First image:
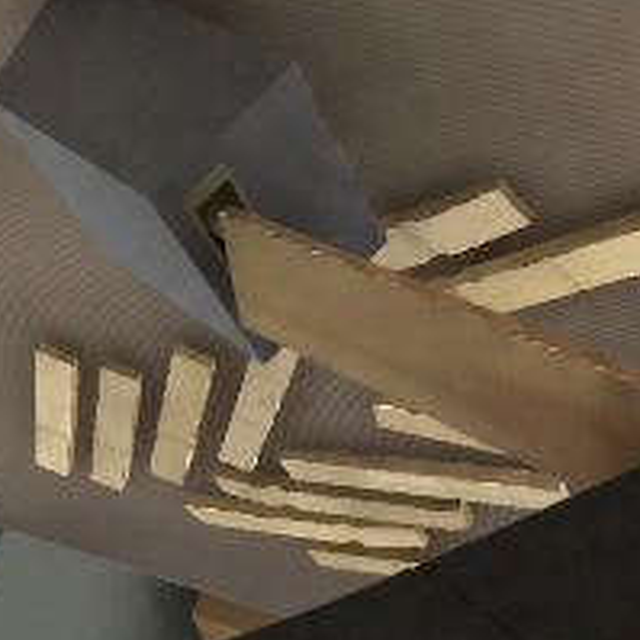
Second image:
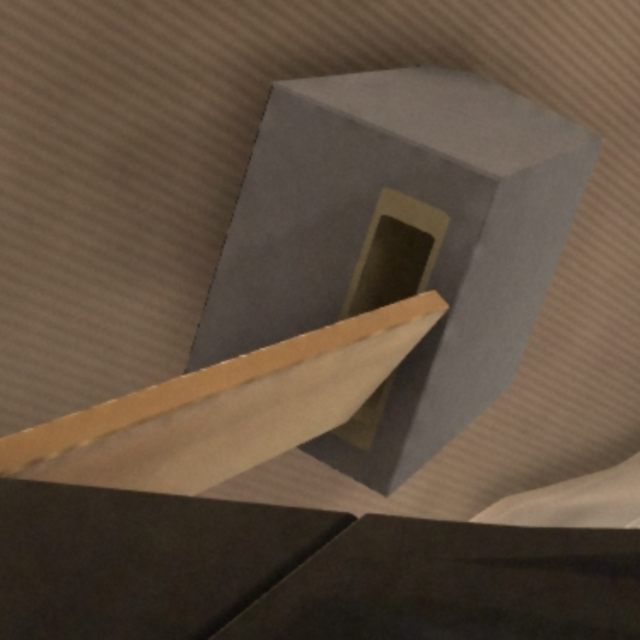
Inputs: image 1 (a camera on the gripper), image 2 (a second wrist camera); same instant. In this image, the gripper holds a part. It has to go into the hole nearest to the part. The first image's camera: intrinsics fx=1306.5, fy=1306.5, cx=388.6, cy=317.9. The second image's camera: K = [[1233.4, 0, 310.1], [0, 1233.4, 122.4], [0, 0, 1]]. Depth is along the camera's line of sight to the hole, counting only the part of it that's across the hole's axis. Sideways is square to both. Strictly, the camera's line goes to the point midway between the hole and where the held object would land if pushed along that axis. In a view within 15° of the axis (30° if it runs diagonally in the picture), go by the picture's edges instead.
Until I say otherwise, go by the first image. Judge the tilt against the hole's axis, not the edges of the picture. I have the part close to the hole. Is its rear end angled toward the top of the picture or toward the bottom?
Top
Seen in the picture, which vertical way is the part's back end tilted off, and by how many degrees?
Up, 6°
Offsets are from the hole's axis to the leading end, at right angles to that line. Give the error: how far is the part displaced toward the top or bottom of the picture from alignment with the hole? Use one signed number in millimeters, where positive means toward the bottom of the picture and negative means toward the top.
+3.0 mm
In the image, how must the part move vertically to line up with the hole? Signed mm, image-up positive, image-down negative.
+3.0 mm
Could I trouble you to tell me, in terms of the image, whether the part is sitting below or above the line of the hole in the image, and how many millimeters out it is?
Below, 3.0 mm
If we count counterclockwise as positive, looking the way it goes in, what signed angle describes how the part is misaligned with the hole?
-21°
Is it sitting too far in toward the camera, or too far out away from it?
Too far in toward the camera
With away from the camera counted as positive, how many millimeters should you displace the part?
2.9 mm
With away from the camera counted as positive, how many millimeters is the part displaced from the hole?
-2.9 mm
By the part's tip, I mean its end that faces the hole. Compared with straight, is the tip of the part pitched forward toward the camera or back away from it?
The tip is pitched forward toward the camera.
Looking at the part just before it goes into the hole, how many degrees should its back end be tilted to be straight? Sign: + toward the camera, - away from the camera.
+2°
